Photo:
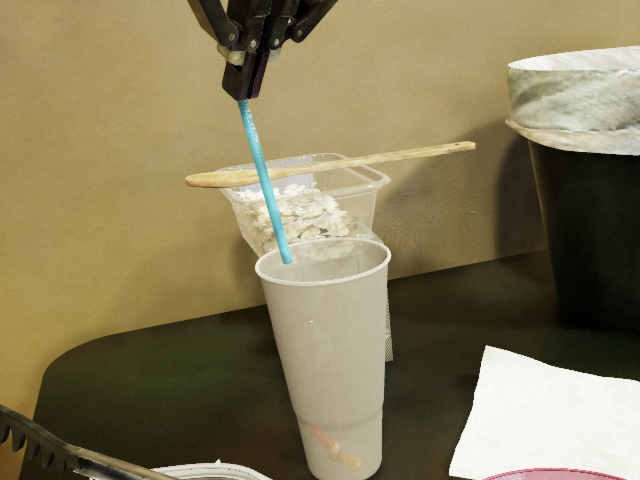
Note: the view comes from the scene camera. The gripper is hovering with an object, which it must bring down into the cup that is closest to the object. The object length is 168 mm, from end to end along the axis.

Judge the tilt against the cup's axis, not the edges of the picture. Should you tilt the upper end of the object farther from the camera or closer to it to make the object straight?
closer

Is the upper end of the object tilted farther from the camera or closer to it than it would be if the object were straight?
farther

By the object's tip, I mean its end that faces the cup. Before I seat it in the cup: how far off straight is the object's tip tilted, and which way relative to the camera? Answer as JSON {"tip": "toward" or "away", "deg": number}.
{"tip": "toward", "deg": 16}

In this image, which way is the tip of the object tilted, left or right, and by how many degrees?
Right, 9 degrees

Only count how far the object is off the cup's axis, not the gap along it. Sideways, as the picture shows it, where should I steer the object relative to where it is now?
Further right

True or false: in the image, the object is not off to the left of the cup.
False

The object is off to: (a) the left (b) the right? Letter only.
a

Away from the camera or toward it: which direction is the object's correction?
Away from the camera.

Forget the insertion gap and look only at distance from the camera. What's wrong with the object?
Too close to the camera.

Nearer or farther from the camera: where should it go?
farther
